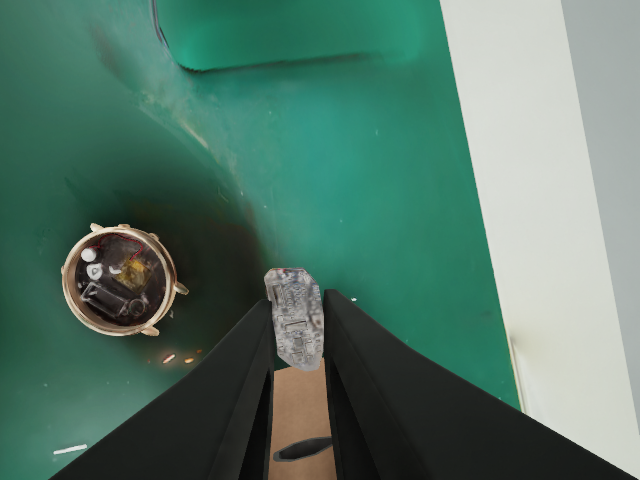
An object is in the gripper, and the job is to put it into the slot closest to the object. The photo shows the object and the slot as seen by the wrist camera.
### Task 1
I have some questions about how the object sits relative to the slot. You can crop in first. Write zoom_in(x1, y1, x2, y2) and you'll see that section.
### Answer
zoom_in(110, 140, 450, 480)
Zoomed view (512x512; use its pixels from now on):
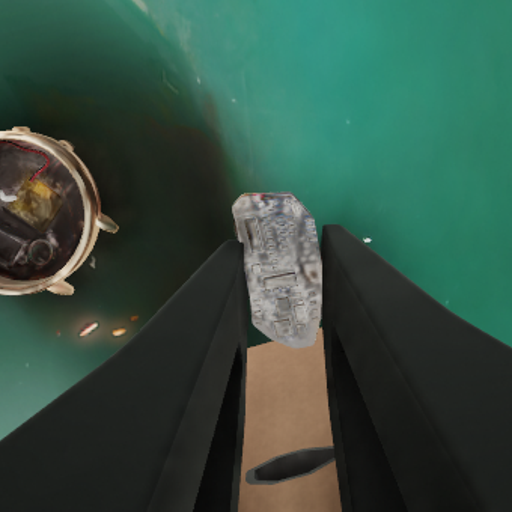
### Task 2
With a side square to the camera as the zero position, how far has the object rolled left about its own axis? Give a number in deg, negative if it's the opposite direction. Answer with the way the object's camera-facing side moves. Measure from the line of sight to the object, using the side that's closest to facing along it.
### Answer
7
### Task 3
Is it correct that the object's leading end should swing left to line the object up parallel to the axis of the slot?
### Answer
no
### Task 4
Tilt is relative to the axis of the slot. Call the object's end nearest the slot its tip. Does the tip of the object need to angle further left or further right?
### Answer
Further right
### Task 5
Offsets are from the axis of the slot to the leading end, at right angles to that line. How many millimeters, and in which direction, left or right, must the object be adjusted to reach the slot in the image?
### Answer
7.9 mm, left
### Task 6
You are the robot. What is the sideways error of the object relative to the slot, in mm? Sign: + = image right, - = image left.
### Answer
+7.9 mm
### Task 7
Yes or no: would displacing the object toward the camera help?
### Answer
Yes
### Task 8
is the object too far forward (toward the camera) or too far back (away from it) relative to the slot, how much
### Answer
too far back, 1.5 mm
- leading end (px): (300, 346)
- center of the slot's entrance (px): (295, 464)
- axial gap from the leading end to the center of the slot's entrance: 20.5 mm
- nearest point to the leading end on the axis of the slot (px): (257, 375)
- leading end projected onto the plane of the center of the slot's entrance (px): (333, 434)
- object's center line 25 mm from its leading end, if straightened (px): (252, 215)
